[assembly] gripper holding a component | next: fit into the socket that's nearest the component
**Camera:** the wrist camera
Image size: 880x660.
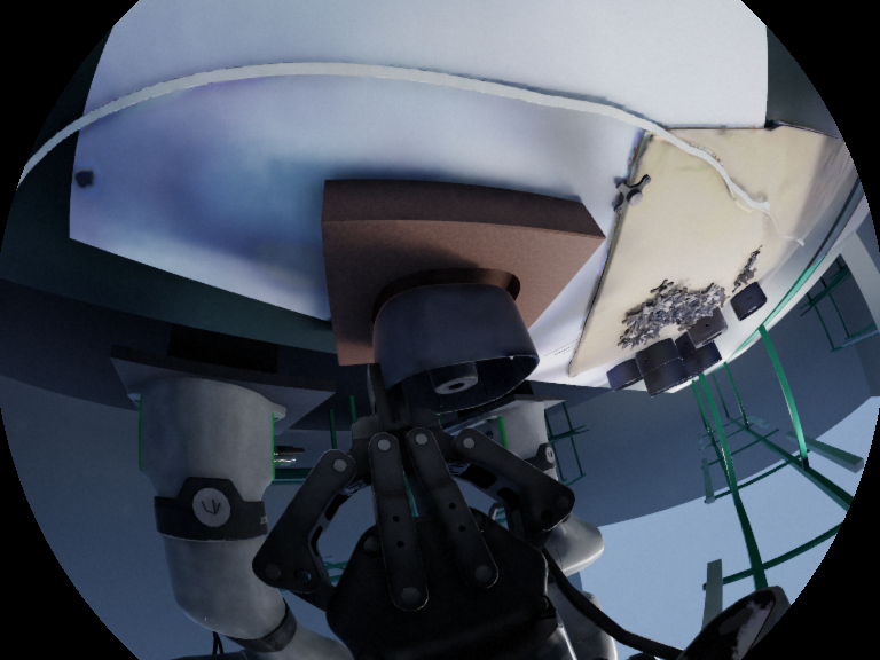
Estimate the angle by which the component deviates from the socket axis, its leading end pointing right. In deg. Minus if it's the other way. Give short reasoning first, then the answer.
Leading end at [439, 322]
30 mm back along its center line: [452, 369]
If it were straight, that would be at [450, 370]
The difference has a component of 1.4 px right
At about 1.84 px/mm, that's 1.4 / 1.84 = 0.8 mm
Its tail end leans asin(0.8 / 30) = 2° that way, so its leading end points left
Final answer: -2
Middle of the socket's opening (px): [444, 315]
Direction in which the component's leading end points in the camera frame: [-0.22, -0.85, 0.47]
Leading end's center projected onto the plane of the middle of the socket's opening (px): [438, 316]
